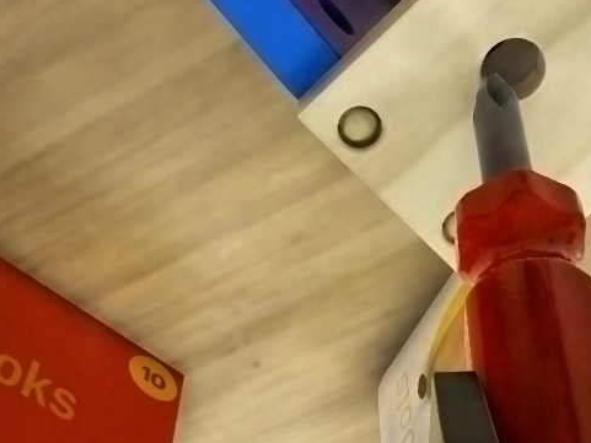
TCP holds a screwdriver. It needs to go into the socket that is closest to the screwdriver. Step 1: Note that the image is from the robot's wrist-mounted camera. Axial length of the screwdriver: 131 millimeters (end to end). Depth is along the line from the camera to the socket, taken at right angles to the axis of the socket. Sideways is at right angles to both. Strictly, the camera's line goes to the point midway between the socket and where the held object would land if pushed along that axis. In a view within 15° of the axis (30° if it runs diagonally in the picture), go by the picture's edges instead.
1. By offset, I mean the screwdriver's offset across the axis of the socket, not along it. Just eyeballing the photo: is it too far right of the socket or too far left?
It's too far left.

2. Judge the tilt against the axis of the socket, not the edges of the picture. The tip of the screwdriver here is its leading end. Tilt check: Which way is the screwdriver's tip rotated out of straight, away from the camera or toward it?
The tip is rotated 8° toward the camera.

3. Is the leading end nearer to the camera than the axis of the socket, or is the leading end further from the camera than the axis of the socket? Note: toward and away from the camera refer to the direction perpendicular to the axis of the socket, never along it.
nearer

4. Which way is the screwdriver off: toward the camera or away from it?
Toward the camera, 2.7 mm.

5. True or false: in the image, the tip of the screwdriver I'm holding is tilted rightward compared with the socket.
True

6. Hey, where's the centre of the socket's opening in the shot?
(513, 70)

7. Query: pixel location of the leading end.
(490, 79)

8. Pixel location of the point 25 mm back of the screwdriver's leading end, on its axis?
(501, 142)

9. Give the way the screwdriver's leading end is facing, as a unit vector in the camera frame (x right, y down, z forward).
[0.00, -0.72, 0.69]

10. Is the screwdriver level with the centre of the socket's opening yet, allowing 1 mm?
no

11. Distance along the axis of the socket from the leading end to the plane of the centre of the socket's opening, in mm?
6.3 mm

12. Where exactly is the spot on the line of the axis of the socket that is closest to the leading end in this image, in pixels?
(517, 80)

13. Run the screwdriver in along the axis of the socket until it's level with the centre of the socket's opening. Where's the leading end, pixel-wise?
(486, 69)
